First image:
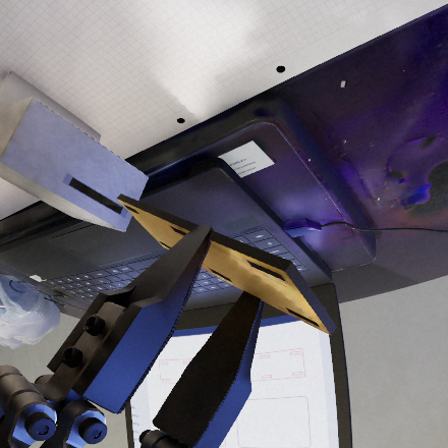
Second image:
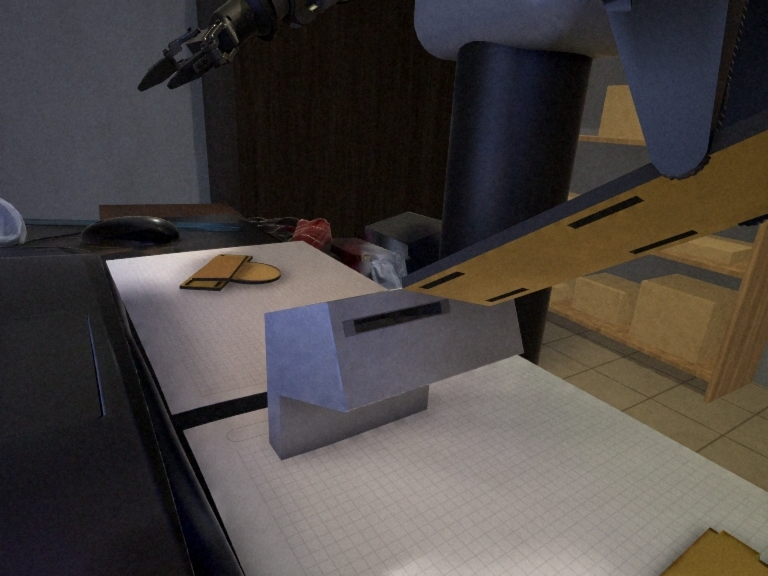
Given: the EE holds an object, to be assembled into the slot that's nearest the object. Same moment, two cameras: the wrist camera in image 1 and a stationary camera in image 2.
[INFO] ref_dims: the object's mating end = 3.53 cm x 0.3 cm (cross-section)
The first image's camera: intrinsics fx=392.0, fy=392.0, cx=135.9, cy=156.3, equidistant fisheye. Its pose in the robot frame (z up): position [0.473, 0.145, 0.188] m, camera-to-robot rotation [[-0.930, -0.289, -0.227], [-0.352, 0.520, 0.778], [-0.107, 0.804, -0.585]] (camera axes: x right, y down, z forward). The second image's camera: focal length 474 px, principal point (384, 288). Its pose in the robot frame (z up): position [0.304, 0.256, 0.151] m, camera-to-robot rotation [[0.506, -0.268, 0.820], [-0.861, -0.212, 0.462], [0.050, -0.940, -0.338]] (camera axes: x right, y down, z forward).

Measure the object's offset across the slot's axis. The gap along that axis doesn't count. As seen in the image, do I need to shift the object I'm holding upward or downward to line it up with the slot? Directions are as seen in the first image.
upward
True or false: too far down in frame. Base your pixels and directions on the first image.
True
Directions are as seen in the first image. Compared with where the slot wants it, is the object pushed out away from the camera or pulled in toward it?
Pushed out
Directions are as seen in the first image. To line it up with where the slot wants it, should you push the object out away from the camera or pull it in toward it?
Pull in
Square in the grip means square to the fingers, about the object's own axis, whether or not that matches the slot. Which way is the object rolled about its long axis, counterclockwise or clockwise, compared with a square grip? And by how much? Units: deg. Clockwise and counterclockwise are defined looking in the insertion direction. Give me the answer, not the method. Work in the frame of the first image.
1° clockwise
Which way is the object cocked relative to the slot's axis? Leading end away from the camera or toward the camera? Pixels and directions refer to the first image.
Away
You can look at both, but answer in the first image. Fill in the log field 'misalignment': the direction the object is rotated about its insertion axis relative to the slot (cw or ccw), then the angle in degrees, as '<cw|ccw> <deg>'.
cw 16
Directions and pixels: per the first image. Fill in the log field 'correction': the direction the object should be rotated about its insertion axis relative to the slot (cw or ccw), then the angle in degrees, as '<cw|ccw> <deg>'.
ccw 16
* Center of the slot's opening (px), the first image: (97, 196)
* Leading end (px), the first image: (142, 221)
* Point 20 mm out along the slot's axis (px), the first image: (119, 200)
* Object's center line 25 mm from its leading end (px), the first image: (168, 234)
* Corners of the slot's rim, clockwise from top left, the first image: (72, 177), (123, 207), (120, 214), (68, 185)
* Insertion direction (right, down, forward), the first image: [-0.62, -0.01, 0.79]
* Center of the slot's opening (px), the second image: (400, 316)
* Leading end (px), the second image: (448, 293)
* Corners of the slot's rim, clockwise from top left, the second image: (353, 320), (439, 301), (442, 313), (355, 333)
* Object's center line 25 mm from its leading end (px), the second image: (523, 264)
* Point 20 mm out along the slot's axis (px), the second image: (436, 313)
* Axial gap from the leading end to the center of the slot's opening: 3.49 cm
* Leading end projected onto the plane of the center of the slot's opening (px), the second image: (382, 302)
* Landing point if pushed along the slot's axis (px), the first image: (101, 211)
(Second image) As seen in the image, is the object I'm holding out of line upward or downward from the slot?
upward
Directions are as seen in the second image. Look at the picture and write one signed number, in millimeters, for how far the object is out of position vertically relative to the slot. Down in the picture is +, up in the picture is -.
-5.4 mm
